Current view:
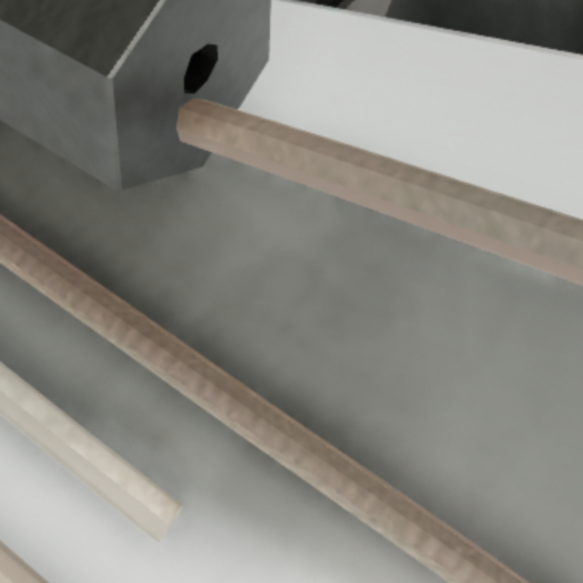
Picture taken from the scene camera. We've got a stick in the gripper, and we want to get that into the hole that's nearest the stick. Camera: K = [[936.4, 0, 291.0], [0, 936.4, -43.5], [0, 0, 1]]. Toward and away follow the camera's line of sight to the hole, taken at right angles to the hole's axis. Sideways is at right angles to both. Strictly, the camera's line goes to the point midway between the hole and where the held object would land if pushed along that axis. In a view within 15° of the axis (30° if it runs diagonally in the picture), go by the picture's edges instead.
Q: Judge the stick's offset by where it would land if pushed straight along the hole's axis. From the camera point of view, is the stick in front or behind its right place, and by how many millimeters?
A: In front, 1.5 mm

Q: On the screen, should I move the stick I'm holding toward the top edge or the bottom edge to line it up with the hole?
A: top

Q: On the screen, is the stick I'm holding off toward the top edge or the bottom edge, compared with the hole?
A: bottom

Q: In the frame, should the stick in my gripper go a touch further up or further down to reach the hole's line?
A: up

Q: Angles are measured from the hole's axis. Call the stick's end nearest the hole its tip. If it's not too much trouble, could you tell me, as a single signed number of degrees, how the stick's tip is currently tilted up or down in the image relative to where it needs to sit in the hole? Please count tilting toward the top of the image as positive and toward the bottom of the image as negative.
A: -8°

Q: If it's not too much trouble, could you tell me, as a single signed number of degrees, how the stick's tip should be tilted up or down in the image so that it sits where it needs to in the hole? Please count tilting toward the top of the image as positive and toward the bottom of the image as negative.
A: +8°

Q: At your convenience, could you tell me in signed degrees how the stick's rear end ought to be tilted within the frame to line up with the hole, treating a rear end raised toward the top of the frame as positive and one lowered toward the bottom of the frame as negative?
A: -8°

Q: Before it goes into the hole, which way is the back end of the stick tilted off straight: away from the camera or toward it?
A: The back end is tilted 12° toward the camera.

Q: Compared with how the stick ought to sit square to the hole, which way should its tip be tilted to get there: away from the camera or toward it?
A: Toward it
